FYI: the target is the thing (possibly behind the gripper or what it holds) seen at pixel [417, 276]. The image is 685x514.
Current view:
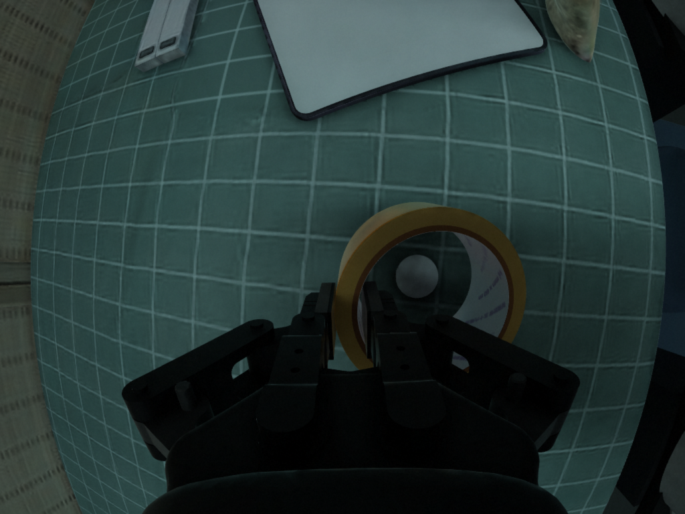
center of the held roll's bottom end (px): (415, 279)
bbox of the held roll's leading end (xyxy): [339, 202, 485, 347]
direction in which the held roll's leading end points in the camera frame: [0.03, -0.21, 0.98]
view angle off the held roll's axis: 19°
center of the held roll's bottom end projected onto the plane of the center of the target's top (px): (414, 278)
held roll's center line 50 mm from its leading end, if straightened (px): (422, 285)

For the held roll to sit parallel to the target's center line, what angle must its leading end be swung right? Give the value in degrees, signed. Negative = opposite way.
+8

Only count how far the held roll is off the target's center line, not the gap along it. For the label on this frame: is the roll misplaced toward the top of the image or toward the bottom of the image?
Bottom

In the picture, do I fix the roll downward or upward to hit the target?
Fix it upward in the picture.

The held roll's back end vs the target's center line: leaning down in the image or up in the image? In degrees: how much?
down, 13°

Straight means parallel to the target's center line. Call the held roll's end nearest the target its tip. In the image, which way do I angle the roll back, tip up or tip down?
Tip down
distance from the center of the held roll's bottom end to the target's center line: 2.2 mm
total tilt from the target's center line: 15°
